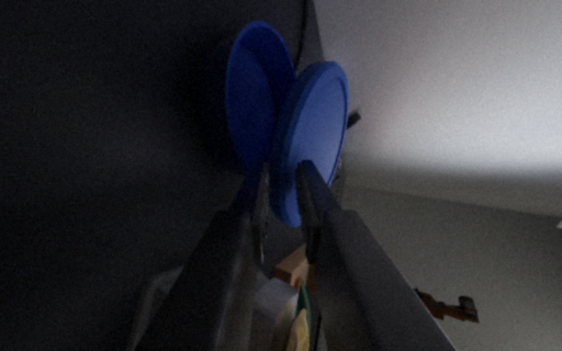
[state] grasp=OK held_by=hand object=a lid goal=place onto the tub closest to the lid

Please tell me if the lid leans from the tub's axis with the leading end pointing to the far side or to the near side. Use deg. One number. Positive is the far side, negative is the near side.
7

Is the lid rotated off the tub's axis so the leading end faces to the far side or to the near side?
far side

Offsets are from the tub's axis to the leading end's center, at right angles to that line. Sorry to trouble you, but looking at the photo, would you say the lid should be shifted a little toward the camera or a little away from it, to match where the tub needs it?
toward

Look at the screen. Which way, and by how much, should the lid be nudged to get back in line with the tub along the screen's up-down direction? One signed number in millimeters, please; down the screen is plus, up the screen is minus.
-21.7 mm

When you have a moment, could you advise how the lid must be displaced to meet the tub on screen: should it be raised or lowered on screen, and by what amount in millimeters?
Raised, 21.7 mm

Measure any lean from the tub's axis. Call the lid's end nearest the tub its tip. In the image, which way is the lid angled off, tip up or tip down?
Tip up

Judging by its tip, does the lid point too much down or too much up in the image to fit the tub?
up
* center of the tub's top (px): (275, 114)
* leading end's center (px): (311, 150)
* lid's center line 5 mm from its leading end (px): (319, 151)
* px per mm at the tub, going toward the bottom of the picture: 1.6
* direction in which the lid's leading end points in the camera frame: [-0.83, -0.27, 0.48]

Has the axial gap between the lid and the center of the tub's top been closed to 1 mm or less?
no
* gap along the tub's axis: 24.8 mm
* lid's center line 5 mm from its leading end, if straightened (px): (319, 150)
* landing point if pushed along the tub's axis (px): (278, 147)
